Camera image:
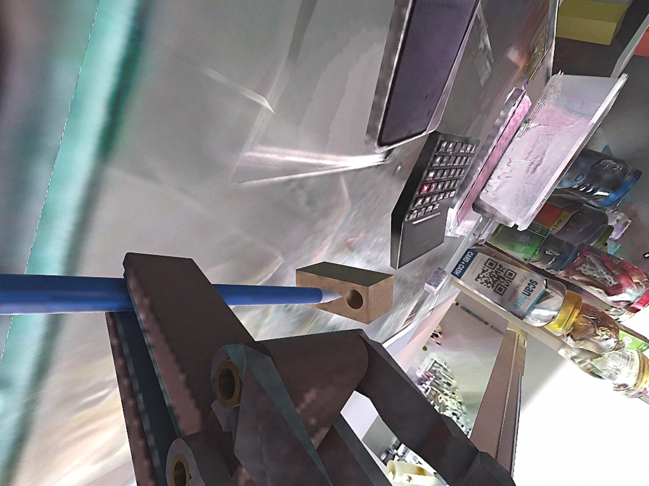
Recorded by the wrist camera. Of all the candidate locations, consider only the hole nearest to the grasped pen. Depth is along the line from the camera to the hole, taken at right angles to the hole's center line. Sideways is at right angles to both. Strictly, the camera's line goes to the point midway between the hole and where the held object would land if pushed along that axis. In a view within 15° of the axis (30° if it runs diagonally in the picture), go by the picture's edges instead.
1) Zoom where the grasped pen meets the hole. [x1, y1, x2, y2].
[310, 240, 410, 340]
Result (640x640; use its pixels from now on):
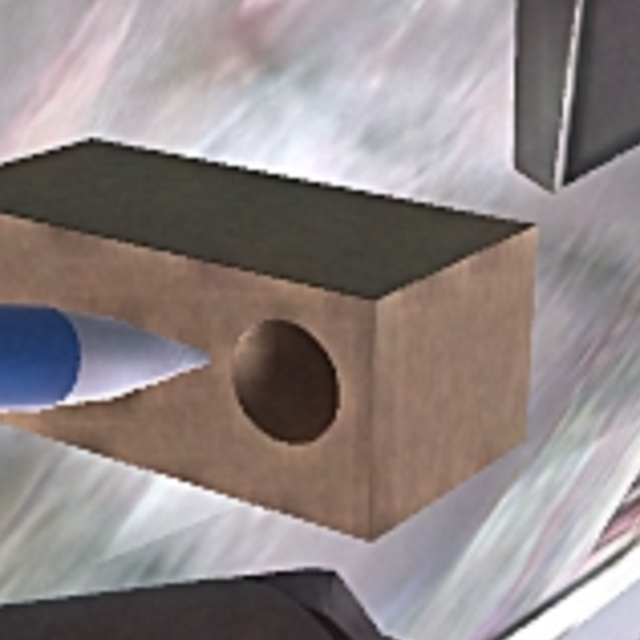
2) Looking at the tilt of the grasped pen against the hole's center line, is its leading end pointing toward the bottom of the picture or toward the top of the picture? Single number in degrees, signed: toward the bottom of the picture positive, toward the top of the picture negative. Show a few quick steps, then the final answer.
Leading end at [206, 358]
20 mm back along its center line: [58, 357]
If it were straight, that would be at [65, 422]
The difference has a component of 61.6 px toward the top of the picture
At about 12.38 px/mm, that's 61.6 / 12.38 = 5.0 mm
Its rear end leans asin(5.0 / 20) = 14° that way, so its leading end points toward the bottom of the picture
=> 14
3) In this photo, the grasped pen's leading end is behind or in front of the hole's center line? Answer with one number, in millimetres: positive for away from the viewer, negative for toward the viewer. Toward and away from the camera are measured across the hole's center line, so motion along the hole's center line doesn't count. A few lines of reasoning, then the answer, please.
Leading end at [206, 358], hole at [284, 382]
Gap along the axis ≈ 20.6 mm
Pushed straight in, it lands at [327, 302]
Its miss has a component of 73.9 px toward the viewer
Scale that way ≈ 8.12 px/mm
Offset = 73.9 / 8.12 = 9.1 mm
=> -9.1
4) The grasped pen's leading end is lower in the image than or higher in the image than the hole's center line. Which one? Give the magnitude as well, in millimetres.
Higher, 5.1 mm
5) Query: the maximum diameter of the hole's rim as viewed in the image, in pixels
130 px
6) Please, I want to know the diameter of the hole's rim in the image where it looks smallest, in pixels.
101 px
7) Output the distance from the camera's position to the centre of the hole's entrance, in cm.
19.9 cm
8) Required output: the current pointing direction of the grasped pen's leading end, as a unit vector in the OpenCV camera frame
[0.65, 0.13, 0.75]
